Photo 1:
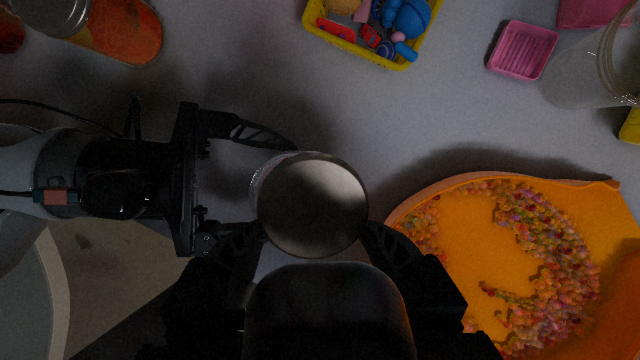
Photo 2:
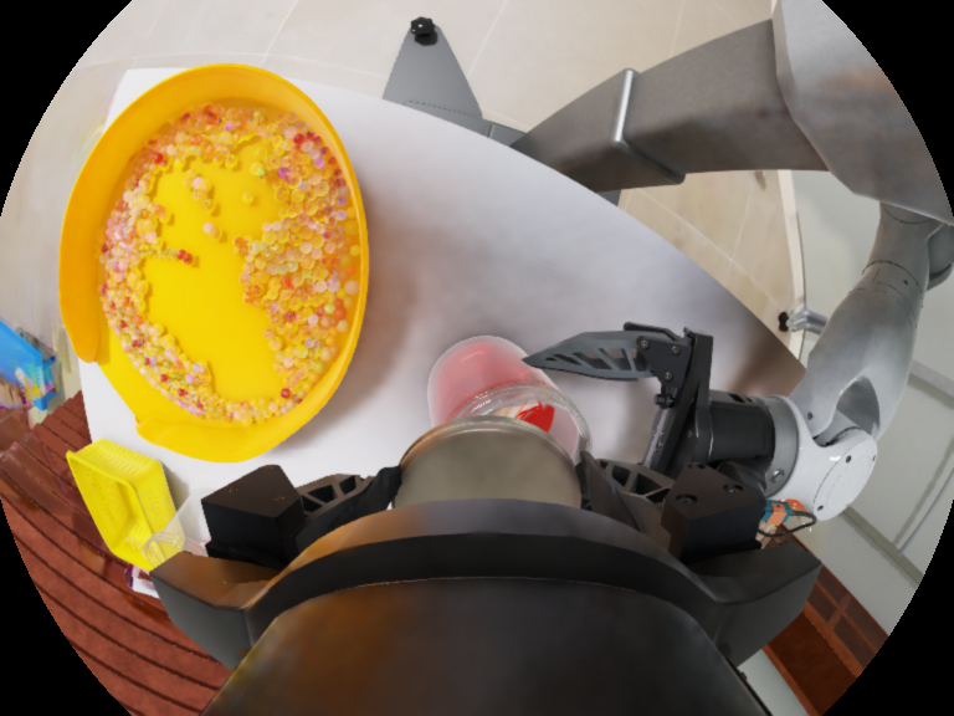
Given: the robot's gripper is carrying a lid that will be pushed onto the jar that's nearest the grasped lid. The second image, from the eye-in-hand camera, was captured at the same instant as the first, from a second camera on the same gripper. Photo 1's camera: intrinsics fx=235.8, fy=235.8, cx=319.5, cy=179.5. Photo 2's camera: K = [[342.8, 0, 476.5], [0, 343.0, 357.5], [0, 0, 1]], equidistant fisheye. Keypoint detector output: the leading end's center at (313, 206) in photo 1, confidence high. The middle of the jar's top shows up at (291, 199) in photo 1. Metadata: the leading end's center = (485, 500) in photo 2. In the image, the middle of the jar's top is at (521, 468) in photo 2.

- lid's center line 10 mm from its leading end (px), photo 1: (313, 211)
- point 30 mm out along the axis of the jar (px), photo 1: (280, 207)
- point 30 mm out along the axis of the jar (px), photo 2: (541, 508)
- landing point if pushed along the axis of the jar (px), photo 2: (477, 473)
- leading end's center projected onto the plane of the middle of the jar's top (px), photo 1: (317, 201)
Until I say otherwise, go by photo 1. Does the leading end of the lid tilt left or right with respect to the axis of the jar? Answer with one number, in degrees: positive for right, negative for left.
-12
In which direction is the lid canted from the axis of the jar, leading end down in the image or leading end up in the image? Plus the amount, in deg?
up, 9 degrees
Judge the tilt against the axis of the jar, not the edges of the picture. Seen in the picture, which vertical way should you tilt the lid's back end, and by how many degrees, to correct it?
Up, 9°
